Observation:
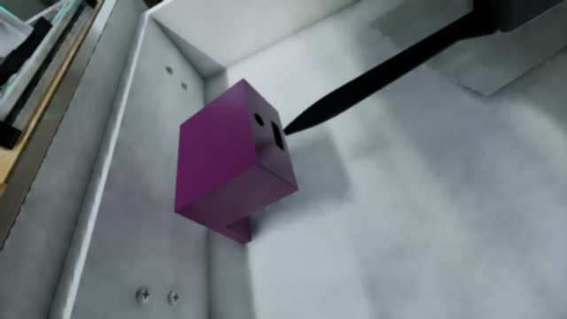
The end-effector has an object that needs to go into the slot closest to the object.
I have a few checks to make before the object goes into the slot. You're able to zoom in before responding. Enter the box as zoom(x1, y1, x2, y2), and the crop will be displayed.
zoom(240, 70, 350, 180)
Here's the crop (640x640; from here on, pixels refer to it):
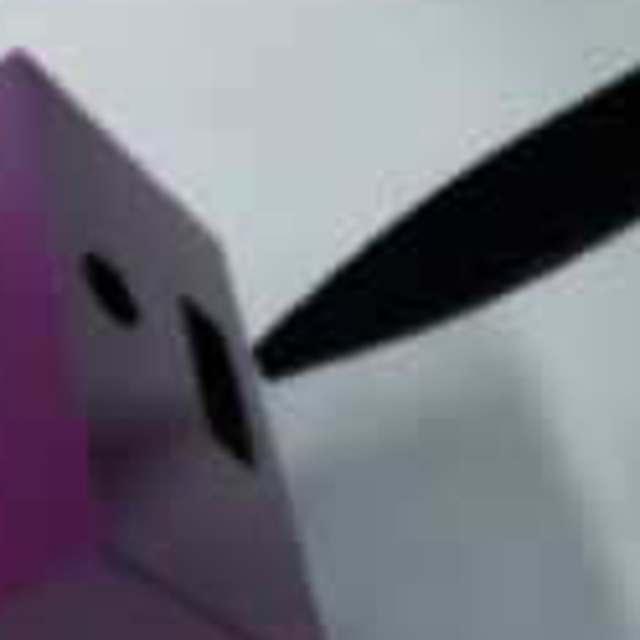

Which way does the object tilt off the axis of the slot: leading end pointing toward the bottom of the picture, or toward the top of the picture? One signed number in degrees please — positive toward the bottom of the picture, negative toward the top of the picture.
0

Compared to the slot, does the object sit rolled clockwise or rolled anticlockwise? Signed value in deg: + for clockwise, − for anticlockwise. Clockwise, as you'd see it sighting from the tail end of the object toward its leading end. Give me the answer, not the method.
-8

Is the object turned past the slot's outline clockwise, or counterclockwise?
counterclockwise

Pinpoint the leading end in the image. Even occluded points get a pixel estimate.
(258, 365)

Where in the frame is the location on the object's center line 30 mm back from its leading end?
(536, 199)

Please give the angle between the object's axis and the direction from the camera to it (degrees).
71 degrees

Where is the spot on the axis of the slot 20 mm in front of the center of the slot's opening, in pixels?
(395, 276)

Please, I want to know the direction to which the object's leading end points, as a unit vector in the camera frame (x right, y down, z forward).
[-0.81, 0.45, 0.38]

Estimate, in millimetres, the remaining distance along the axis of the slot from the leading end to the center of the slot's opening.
4.3 mm

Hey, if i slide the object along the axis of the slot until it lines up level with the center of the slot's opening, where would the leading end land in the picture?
(222, 387)

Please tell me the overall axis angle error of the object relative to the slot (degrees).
2 degrees
